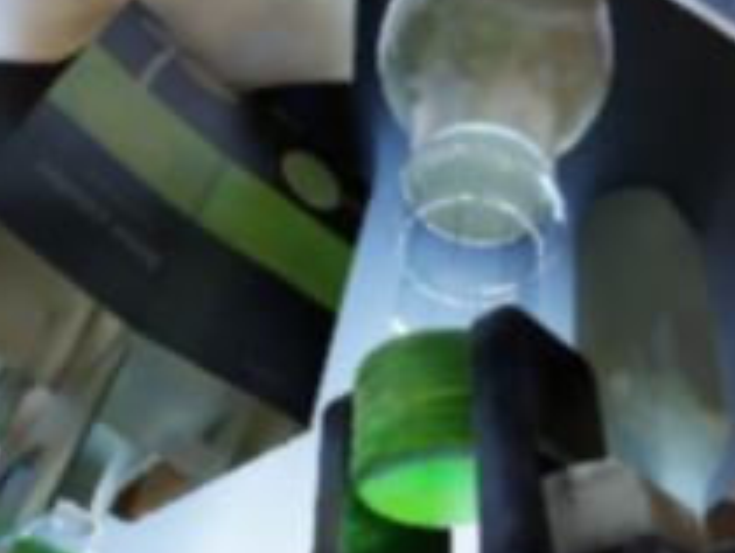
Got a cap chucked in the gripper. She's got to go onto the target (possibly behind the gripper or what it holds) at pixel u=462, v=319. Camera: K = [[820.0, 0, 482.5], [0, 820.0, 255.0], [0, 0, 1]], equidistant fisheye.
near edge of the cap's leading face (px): [450, 325]

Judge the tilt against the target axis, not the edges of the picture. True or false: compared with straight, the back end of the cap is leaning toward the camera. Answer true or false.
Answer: false

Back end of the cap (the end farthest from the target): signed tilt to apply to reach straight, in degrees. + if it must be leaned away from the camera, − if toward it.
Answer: -3°
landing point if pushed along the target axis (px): [445, 363]
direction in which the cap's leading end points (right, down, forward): [-0.06, -0.72, 0.69]

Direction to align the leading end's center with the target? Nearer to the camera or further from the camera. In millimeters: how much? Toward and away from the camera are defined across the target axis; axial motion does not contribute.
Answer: nearer, 9.9 mm

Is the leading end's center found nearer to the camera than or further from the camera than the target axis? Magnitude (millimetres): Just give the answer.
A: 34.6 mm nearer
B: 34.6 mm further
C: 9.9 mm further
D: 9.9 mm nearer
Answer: C
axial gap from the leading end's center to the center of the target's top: 3.5 mm
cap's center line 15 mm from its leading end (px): [446, 473]
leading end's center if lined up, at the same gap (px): [460, 338]
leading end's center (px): [443, 382]

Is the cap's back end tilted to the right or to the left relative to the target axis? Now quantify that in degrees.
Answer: right, 8°
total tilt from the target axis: 9°
